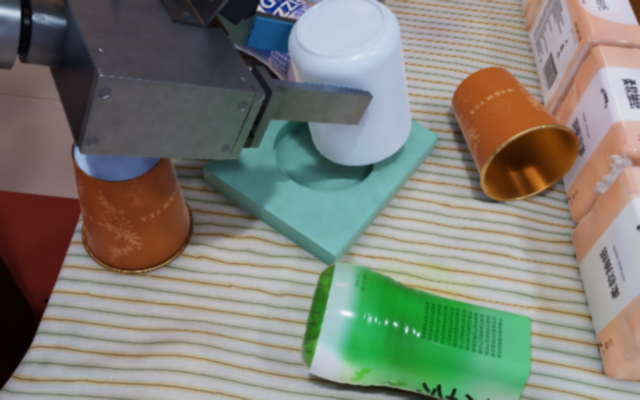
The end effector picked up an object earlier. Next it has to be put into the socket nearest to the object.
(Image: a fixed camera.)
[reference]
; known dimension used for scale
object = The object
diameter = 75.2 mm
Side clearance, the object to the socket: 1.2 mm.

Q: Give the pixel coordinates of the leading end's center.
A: (361, 127)
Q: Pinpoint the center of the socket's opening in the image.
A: (325, 150)
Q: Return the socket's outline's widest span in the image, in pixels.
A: 104 px
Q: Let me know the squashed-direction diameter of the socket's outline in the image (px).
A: 78 px
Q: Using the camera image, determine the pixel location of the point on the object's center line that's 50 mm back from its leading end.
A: (351, 78)
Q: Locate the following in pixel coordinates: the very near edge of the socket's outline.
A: (316, 190)
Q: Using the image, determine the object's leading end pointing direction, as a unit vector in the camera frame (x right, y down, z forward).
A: [0.19, 0.58, 0.79]
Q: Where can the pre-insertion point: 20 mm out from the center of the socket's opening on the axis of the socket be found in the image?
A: (327, 131)
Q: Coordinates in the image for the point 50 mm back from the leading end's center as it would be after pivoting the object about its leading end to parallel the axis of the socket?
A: (371, 77)
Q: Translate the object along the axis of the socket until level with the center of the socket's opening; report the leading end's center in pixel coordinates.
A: (359, 137)
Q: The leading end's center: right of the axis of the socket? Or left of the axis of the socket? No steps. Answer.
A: right
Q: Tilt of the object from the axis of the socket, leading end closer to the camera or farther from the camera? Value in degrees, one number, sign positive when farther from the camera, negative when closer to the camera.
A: 3
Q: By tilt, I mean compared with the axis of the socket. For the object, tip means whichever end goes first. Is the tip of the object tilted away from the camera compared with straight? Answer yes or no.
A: yes
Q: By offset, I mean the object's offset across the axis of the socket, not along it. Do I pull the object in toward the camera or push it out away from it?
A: Pull it in toward the camera, 19.3 mm.
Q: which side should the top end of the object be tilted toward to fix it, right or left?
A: right
